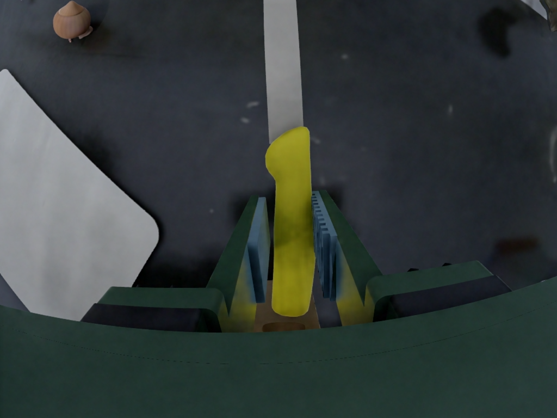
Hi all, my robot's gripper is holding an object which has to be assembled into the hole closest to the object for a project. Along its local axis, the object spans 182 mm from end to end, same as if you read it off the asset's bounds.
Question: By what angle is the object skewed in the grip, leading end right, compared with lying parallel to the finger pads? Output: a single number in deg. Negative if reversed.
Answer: -4

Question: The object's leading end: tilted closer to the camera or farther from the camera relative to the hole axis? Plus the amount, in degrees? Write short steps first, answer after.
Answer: If it were straight, the object would be seen about 62° from end-on
It's seen about 49° from end-on
Its tail end leans 62 - 49 = 13° closer to the camera, so its leading end points farther from the camera
=> Farther, 13°

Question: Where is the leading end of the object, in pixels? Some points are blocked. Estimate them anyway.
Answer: (291, 314)

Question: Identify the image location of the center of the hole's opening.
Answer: (283, 328)

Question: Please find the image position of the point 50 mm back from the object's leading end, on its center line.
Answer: (292, 228)

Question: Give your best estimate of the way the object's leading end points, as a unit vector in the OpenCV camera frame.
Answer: [0.01, 0.94, 0.34]

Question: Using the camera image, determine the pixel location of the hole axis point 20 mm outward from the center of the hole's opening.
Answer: (283, 295)

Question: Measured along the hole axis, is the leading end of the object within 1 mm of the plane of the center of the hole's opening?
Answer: No

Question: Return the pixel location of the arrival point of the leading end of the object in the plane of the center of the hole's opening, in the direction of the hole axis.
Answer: (291, 327)
